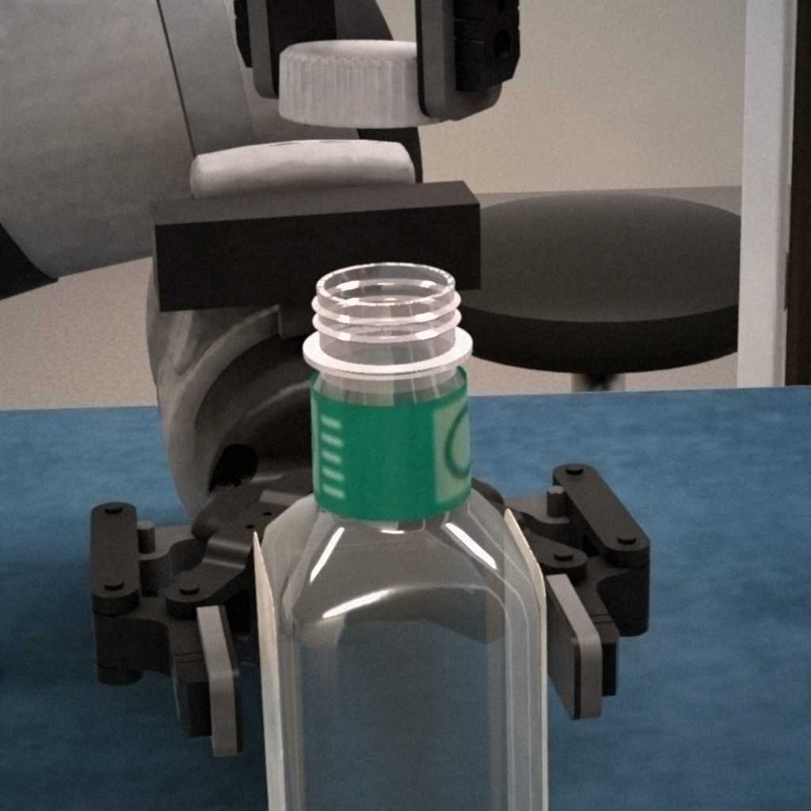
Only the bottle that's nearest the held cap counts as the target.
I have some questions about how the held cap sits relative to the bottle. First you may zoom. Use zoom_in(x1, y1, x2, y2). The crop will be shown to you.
zoom_in(200, 70, 610, 480)
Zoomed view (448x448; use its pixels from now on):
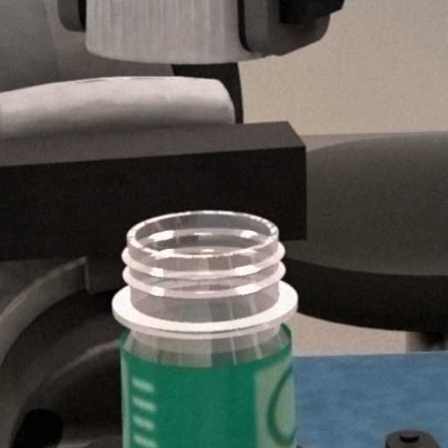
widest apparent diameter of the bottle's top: 152 px
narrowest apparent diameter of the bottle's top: 47 px
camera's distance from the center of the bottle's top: 50.6 cm
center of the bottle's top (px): (202,233)

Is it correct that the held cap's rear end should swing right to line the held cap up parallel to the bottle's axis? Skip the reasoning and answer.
no

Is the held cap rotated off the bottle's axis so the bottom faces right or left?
left
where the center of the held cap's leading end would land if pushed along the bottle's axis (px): (188,241)

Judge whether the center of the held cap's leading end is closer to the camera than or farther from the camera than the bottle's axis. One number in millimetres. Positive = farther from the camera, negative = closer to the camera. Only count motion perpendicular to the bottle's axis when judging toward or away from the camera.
-5

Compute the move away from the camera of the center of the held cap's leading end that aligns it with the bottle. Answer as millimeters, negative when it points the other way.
+5

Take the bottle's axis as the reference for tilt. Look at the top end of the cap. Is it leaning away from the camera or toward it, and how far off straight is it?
Away from the camera, 5.7 degrees

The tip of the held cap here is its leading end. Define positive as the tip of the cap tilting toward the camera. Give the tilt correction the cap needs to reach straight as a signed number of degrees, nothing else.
-5.7
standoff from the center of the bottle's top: 39 mm

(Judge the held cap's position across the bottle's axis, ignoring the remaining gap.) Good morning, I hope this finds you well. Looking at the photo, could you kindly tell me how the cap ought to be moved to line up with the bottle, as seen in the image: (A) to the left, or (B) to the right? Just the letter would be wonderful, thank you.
B

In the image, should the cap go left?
No
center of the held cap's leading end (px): (181,50)
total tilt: 6.3°
